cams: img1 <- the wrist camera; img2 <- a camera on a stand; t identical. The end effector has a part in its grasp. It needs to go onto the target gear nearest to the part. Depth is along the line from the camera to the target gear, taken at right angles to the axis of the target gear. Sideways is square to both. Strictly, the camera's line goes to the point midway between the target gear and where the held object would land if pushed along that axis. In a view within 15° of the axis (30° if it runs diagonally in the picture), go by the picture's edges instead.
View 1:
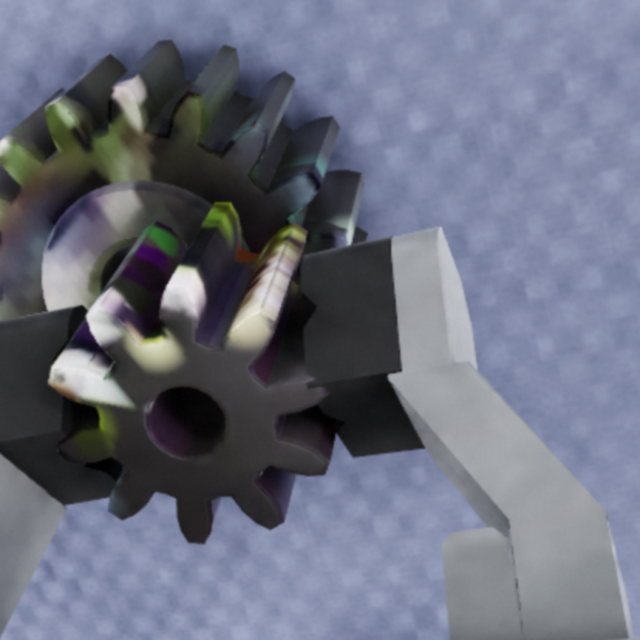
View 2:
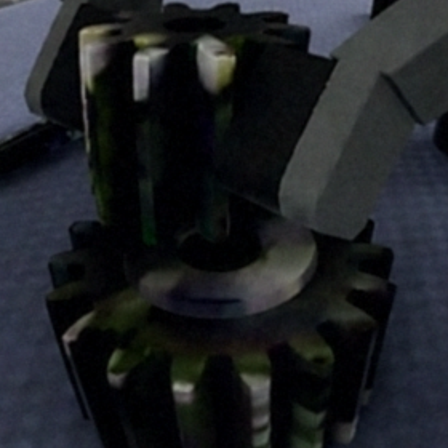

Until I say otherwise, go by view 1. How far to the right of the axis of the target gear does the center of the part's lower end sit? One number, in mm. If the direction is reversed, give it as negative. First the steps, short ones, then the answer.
Leading end at (230, 320), target gear at (145, 292)
Gap along the axis ≈ 2.5 mm
Pushed straight on, it lands at (234, 311)
Its miss has a component of 87.9 px to the right
Scale that way ≈ 8.21 px/mm
Offset = 87.9 / 8.21 = 10.7 mm
So: 10.7
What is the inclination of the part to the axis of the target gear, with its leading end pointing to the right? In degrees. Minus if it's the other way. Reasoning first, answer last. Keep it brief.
Leading end at (230, 320)
20 mm back along its center line: (196, 399)
If it were straight, that would be at (198, 400)
The difference has a component of 2.0 px to the left
At about 9.53 px/mm, that's 2.0 / 9.53 = 0.2 mm
Its rear end leans asin(0.2 / 20) = 1° that way, so its leading end points to the right
So: 1
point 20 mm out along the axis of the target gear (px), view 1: (102, 367)
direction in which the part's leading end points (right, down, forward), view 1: [0.21, -0.42, 0.88]
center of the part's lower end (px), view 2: (190, 188)
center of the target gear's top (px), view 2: (220, 240)
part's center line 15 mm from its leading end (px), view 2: (191, 94)
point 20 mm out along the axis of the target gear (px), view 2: (224, 103)
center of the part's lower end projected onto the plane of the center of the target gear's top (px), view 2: (190, 202)
